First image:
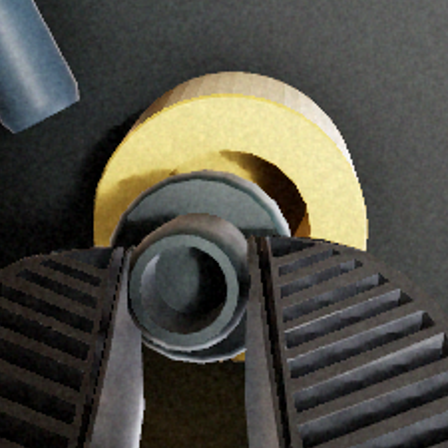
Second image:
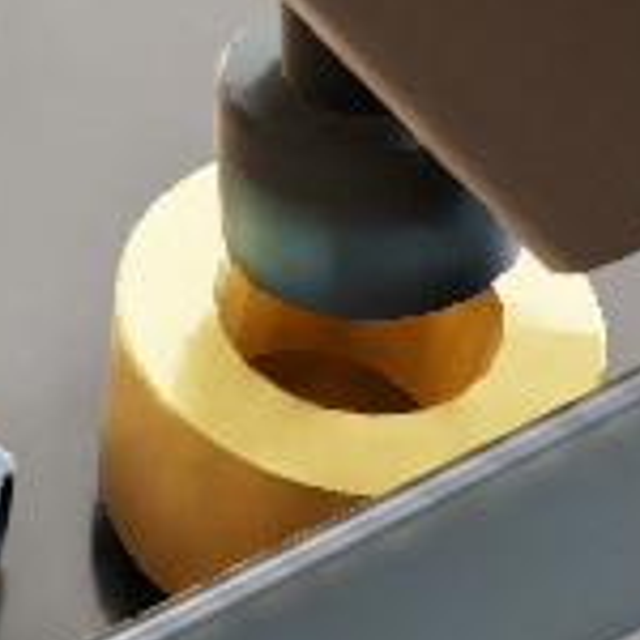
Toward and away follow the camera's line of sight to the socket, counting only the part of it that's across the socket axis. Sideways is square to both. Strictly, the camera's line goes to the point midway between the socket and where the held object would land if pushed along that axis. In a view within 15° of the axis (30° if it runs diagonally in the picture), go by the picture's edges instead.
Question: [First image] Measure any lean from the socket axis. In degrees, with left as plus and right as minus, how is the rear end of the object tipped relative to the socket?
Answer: +2.6°
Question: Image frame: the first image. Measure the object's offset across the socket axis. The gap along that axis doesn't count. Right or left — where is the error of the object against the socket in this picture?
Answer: Left
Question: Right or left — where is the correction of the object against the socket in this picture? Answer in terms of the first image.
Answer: Right
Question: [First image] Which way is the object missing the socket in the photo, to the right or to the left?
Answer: It's missing it to the left.
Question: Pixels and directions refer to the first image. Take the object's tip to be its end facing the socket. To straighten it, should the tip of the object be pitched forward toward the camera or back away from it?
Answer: The tip should be pitched forward toward the camera.
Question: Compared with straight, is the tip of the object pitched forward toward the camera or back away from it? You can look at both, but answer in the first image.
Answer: The tip is pitched back away from the camera.
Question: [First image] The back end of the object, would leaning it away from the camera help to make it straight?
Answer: Yes
